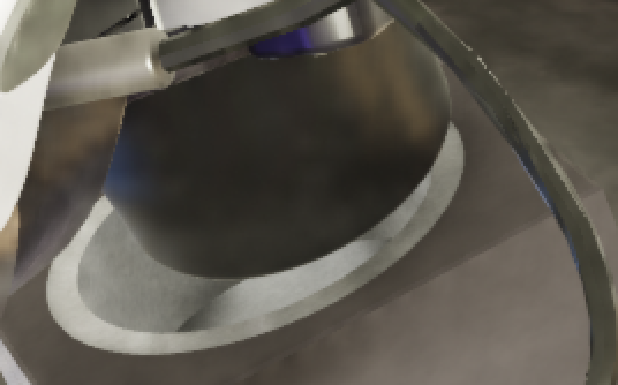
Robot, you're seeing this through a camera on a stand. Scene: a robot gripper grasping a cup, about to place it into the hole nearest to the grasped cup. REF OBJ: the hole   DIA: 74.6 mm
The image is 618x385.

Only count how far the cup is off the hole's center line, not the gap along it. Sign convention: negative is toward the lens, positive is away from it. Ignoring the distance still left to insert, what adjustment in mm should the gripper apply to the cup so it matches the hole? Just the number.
-5.1
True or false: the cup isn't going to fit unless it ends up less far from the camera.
True
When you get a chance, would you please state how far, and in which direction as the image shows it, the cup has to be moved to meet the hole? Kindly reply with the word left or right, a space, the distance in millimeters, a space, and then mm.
left 11.3 mm
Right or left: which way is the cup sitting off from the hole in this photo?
right
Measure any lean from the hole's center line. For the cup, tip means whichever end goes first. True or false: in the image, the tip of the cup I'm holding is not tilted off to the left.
True
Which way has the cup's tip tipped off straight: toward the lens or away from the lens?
Away from the lens, by 8°.
